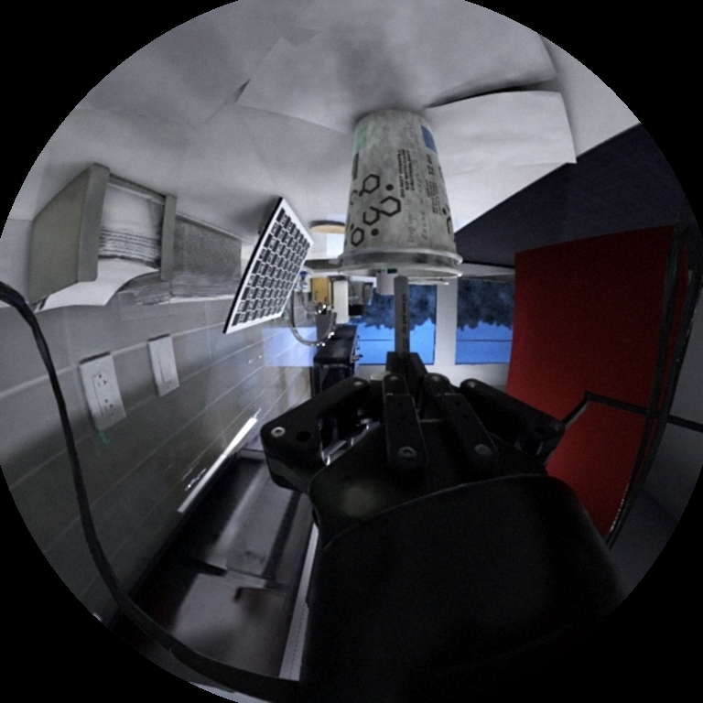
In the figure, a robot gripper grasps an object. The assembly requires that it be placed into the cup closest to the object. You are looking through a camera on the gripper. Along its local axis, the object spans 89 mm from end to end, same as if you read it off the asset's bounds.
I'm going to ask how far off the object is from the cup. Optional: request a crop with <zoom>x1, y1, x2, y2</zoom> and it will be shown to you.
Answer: <zoom>290, 200, 490, 400</zoom>
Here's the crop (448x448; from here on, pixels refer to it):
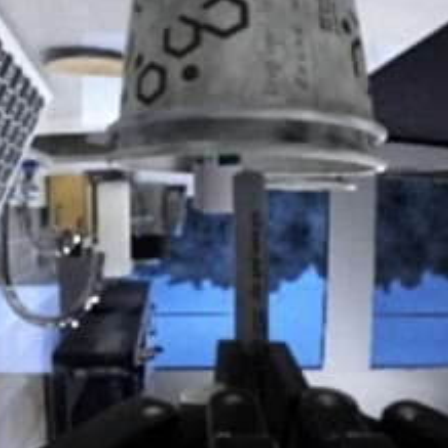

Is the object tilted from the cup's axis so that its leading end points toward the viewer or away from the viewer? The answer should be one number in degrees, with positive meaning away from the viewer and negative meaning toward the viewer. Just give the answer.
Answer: +23

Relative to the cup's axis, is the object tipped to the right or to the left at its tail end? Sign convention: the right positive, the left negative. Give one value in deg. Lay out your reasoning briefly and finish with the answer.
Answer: Leading end at [248, 178]
50 mm back along its center line: [251, 329]
If it were straight, that would be at [247, 329]
The difference has a component of 4.0 px to the right
At about 3.16 px/mm, that's 4.0 / 3.16 = 1.3 mm
Its tail end leans asin(1.3 / 50) = 1° that way, so its leading end points to the left
So: +1
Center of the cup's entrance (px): [246, 165]
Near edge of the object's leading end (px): [248, 170]
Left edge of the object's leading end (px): [231, 178]
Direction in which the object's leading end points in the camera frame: [0.04, -0.98, 0.18]
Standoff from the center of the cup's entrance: 4.3 mm
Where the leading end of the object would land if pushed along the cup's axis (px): [248, 165]
